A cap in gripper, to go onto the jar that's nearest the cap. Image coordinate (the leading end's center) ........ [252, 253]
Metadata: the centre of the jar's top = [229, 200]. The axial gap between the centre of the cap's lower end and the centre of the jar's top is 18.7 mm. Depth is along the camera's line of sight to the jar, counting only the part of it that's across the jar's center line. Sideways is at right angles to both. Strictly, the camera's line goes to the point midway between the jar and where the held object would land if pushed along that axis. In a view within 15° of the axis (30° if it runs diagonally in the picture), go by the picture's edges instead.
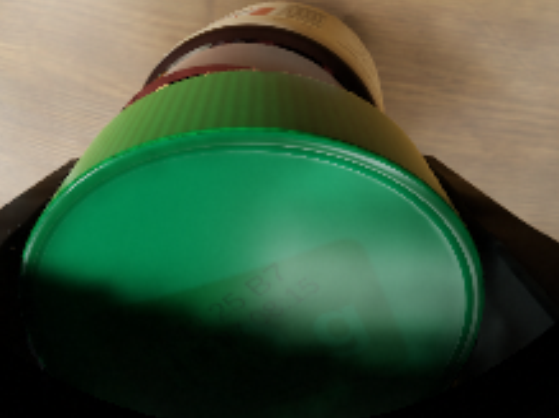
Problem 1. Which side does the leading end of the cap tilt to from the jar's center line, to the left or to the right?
Left
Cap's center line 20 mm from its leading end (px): [250, 328]
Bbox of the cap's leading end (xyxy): [66, 69, 440, 378]
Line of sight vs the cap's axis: 34.9°
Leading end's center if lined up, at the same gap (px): [204, 247]
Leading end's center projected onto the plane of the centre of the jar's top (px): [270, 204]
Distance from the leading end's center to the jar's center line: 8.8 mm
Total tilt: 10.8°
